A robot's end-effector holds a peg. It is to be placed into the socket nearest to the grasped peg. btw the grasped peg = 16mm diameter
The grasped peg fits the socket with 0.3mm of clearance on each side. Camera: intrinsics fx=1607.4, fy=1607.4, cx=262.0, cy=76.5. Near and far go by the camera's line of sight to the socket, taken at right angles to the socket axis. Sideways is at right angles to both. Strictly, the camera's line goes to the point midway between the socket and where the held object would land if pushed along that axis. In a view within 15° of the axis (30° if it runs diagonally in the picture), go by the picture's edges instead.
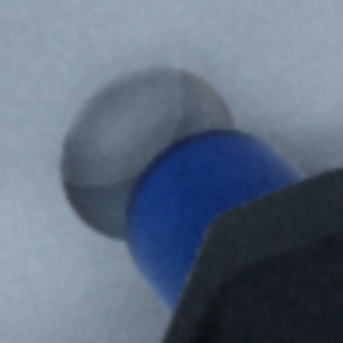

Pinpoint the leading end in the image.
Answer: [209, 213]
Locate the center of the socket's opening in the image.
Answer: [151, 156]
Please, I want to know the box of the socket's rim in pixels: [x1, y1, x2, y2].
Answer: [62, 69, 236, 241]
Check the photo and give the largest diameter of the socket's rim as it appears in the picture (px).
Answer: 184 px
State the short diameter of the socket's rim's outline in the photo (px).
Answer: 159 px
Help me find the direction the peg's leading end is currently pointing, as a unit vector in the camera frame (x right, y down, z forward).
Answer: [-0.37, -0.28, 0.89]
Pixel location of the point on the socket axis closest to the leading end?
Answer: [183, 190]
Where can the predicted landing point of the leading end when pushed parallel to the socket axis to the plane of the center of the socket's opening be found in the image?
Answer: [176, 179]
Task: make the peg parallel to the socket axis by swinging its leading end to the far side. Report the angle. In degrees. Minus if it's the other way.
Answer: -3.1
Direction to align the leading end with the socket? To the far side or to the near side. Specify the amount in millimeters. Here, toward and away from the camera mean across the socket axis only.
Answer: Near side, 3.6 mm
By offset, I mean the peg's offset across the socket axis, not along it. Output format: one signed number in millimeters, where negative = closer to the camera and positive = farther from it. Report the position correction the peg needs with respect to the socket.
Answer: -3.6
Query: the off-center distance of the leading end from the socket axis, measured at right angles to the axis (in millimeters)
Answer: 3.6 mm
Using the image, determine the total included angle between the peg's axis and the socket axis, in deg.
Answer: 3.2°
